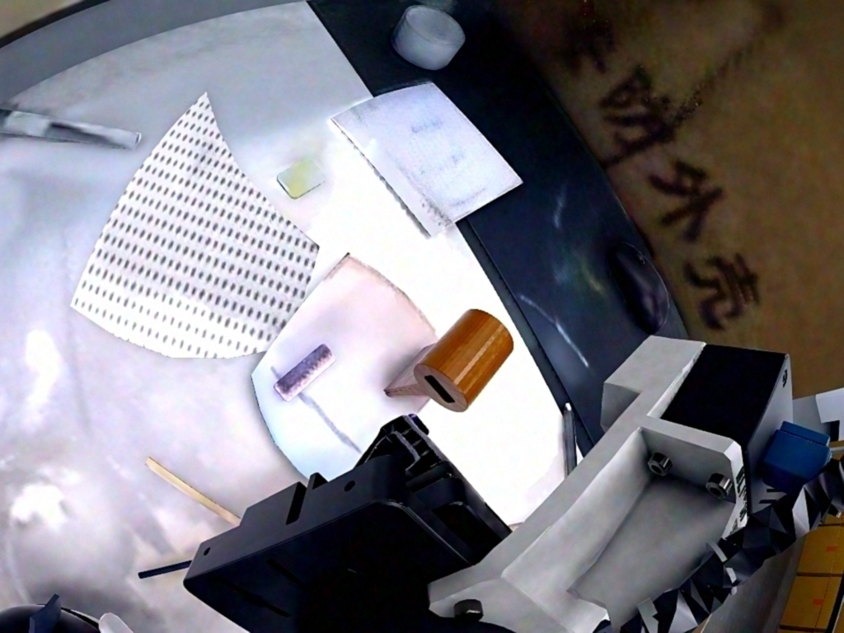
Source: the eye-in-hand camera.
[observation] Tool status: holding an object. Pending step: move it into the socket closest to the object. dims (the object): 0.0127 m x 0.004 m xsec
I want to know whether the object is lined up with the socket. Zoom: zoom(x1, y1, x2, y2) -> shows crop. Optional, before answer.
zoom(390, 340, 490, 440)
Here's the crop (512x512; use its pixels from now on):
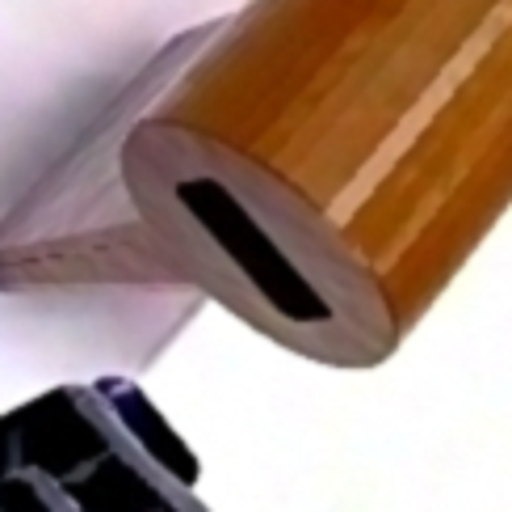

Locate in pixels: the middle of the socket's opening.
[252, 251]

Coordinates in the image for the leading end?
[158, 417]

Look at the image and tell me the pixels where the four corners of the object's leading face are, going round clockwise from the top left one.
[104, 364], [129, 369], [211, 469], [186, 462]

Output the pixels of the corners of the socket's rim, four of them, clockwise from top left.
[168, 185], [215, 177], [338, 318], [287, 321]

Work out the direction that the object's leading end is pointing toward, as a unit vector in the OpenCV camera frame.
[0.62, -0.62, 0.47]

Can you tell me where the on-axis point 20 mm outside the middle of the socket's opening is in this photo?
[114, 411]

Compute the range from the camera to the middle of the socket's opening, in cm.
19.1 cm

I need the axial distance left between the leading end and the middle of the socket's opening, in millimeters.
19 mm

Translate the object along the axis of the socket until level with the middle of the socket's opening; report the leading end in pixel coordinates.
[288, 265]

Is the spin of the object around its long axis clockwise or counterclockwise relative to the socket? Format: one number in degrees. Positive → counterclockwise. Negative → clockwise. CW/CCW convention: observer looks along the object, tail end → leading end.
-8

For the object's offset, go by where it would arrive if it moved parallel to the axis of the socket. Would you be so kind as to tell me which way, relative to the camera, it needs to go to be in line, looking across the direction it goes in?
Away from the camera

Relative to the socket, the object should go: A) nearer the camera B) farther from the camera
B
